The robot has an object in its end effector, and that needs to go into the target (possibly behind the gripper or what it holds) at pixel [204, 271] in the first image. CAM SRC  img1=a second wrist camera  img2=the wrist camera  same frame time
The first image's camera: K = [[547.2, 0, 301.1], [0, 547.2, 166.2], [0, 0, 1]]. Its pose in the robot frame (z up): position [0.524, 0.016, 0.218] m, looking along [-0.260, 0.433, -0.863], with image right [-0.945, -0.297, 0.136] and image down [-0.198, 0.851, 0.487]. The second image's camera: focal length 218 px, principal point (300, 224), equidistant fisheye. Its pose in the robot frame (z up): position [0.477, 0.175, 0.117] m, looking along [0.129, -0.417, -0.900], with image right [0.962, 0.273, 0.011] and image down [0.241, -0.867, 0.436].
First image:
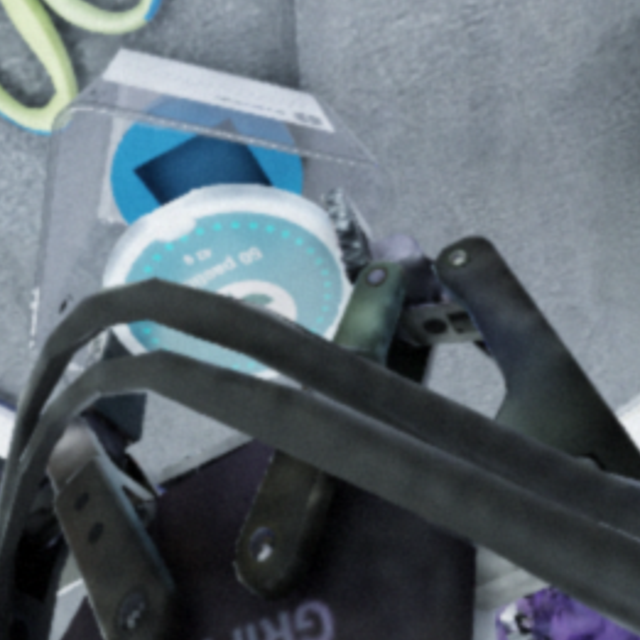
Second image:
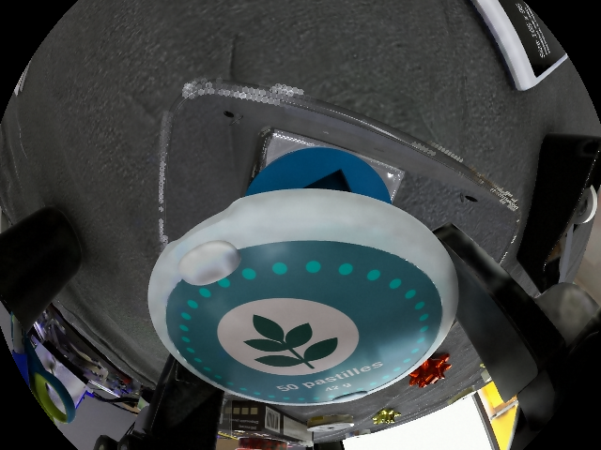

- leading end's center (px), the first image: (234, 289)
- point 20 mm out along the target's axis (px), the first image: (203, 317)
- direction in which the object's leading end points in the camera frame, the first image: [-0.14, -0.49, 0.86]
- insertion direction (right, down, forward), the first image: [-0.14, -0.49, 0.86]
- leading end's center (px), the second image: (304, 344)
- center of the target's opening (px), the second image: (337, 322)
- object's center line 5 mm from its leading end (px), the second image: (305, 361)
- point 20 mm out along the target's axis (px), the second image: (348, 386)
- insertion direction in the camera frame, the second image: [-0.01, -0.44, 0.90]
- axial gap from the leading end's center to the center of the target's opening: 8.0 mm
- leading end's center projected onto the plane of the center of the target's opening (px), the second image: (304, 320)
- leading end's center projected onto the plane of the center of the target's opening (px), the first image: (234, 273)

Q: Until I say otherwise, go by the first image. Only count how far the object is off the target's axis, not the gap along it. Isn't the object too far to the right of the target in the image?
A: Yes

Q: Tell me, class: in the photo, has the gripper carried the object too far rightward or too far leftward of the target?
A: It has carried it too far rightward.

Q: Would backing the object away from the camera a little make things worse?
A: Yes

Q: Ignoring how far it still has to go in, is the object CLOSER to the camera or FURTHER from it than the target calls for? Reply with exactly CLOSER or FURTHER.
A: FURTHER
